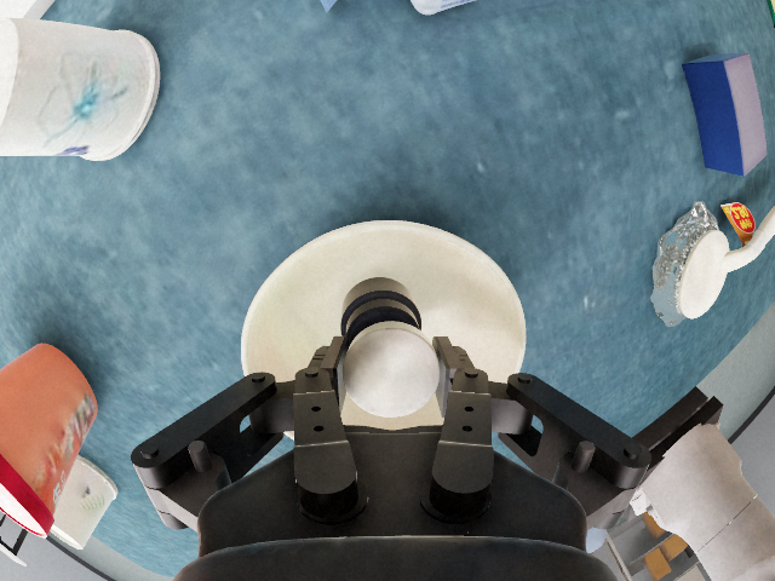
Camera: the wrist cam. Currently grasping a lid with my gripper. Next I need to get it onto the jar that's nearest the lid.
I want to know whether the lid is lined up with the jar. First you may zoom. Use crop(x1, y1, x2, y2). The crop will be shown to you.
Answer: crop(300, 290, 480, 470)
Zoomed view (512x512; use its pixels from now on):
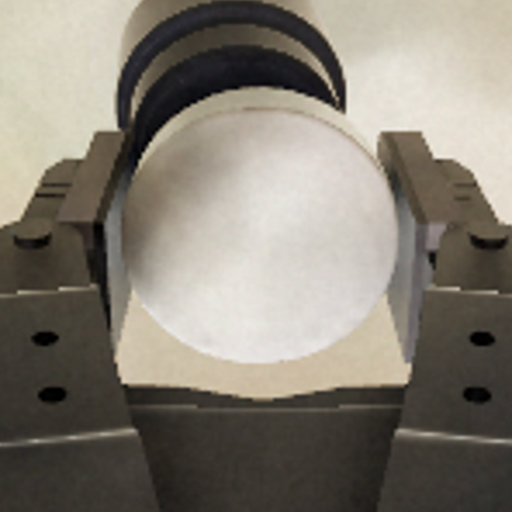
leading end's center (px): (259, 212)
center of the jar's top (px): (238, 147)
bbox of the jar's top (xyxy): [131, 53, 342, 232]
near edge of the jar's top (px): (221, 53)
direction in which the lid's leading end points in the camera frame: [0.00, -0.14, 0.99]
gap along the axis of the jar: 9.7 mm
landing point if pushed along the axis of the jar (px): (252, 177)

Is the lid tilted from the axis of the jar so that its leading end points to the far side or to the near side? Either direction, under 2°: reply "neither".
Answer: far side

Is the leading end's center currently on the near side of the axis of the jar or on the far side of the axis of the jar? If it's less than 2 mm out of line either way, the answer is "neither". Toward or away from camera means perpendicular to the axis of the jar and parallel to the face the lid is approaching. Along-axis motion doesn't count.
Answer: far side

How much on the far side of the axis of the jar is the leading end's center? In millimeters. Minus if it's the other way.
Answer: 6.2

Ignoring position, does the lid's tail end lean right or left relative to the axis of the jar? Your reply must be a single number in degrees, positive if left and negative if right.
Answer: 3

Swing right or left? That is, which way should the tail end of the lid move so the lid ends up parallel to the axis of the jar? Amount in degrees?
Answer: 3° right
